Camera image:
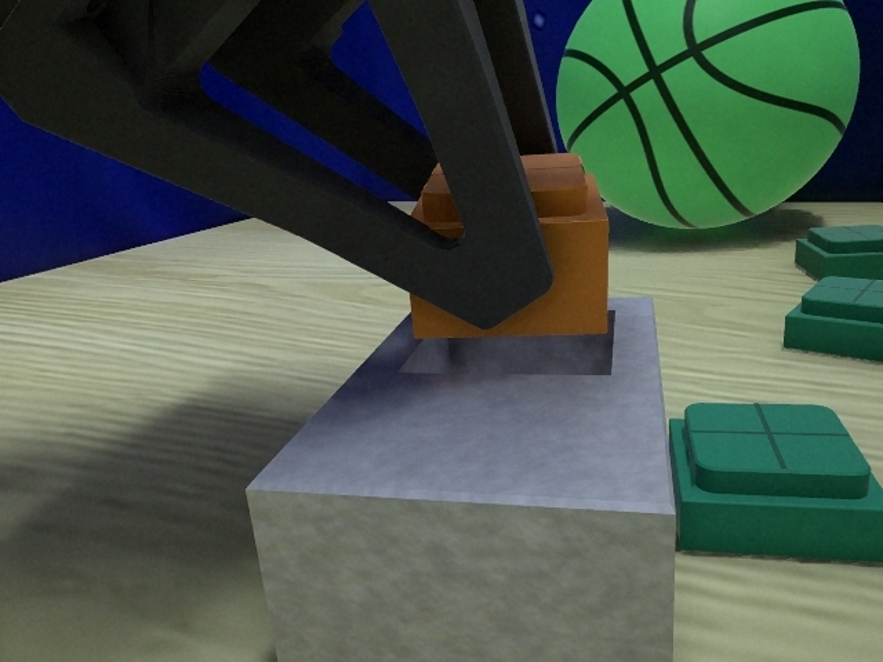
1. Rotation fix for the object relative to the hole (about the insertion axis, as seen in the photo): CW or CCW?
CW
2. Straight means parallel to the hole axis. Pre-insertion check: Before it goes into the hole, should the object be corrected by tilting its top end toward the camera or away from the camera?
Its top end should be tilted 6.3° away from the camera.
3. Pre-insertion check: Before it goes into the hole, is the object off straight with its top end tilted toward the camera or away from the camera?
Its top end is tilted 6.3° toward the camera.
